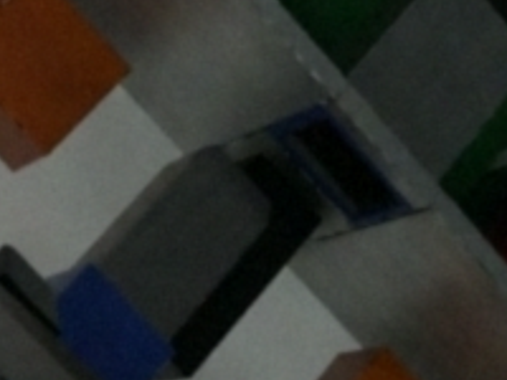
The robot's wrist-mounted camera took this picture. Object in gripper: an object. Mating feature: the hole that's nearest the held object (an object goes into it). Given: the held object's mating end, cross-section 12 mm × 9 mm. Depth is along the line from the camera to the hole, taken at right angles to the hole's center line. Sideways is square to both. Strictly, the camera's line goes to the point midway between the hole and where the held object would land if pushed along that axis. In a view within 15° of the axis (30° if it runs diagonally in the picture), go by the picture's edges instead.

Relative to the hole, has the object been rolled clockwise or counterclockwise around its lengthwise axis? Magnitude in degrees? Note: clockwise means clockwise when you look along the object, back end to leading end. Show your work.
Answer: Across its leading end, its midline runs from (200, 144) to (260, 212)
Matched to the hole, that would run from (199, 144) to (261, 212)
So it's rolled about 1° clockwise
=> Clockwise, 1°
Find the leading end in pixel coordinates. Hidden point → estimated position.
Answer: (230, 178)
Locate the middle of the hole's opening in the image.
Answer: (339, 169)
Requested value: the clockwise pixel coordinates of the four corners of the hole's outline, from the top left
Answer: (282, 137), (325, 120), (397, 202), (352, 216)
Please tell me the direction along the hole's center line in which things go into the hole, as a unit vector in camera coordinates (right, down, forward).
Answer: [0.57, -0.69, 0.45]
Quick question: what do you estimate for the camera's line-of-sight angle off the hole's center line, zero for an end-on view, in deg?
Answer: 61°
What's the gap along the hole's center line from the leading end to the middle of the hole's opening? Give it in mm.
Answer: 8.6 mm
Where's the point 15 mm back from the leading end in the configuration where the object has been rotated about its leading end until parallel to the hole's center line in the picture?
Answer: (152, 265)
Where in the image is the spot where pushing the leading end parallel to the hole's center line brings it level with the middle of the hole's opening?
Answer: (273, 131)
